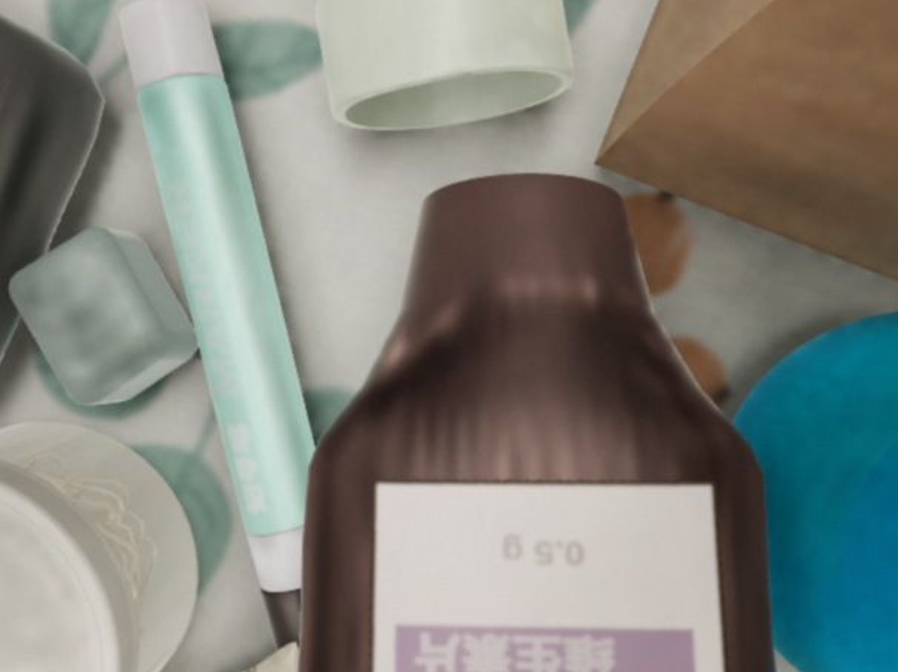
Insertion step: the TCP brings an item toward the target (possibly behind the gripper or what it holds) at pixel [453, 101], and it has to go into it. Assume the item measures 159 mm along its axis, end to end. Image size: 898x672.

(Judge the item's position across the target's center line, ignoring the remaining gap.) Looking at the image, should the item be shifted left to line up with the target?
Yes

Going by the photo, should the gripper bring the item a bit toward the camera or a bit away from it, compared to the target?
A bit away from the camera, 5.1 mm.

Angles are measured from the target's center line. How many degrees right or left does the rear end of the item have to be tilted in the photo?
8° right.

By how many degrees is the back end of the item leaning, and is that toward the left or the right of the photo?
8°, toward the left.

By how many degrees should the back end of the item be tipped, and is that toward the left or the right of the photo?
8°, toward the right.

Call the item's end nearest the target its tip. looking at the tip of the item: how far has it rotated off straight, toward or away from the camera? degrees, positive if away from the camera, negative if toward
+16°

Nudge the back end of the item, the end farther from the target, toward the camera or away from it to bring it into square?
Away from it
